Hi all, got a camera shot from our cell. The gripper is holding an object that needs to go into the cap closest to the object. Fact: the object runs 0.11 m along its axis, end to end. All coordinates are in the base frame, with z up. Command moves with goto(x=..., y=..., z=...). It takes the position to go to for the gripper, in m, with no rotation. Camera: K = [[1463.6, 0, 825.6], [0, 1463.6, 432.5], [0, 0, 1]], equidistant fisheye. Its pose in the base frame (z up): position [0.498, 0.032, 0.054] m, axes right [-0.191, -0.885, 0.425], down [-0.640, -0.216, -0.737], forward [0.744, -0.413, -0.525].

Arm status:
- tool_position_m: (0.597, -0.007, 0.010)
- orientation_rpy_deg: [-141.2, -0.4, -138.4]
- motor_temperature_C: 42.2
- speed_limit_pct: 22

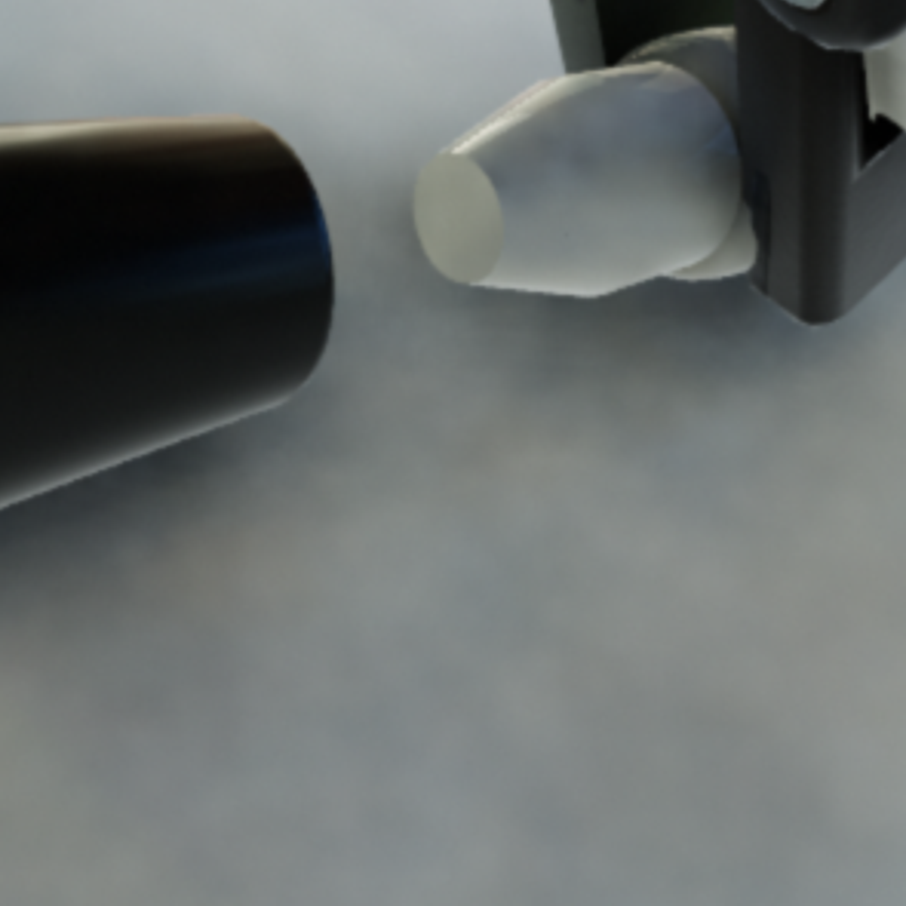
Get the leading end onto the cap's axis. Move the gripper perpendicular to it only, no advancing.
goto(x=0.597, y=-0.007, z=0.010)
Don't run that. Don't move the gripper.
goto(x=0.597, y=-0.007, z=0.010)
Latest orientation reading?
[-141.2, -0.4, -138.4]
